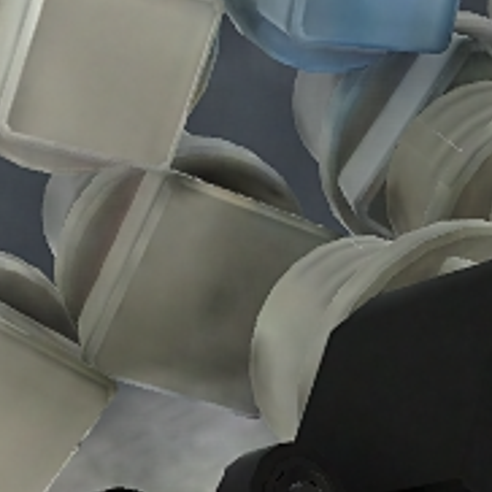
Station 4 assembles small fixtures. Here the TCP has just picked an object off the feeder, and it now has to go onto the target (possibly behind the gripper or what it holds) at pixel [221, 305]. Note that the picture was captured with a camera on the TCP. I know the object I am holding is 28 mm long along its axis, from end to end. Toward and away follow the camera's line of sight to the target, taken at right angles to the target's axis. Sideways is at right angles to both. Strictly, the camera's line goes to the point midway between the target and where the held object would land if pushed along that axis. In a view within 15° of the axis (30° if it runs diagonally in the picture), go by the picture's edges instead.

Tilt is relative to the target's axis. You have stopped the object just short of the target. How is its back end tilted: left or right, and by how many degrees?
Right, 12°
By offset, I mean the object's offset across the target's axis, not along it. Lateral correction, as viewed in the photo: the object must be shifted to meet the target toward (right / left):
Left
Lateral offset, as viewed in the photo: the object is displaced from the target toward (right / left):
Right
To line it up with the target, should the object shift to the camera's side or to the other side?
the other side
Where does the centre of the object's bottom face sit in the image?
(346, 347)
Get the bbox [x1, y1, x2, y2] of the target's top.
[79, 171, 358, 427]
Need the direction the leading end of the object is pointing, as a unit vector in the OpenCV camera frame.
[-0.53, -0.25, 0.81]
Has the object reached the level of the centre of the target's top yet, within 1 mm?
No
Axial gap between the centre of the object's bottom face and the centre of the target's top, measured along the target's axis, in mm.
22.0 mm
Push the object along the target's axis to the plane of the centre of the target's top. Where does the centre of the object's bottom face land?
(251, 251)
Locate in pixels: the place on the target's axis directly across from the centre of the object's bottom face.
(312, 407)
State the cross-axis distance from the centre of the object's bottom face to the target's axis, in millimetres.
5.9
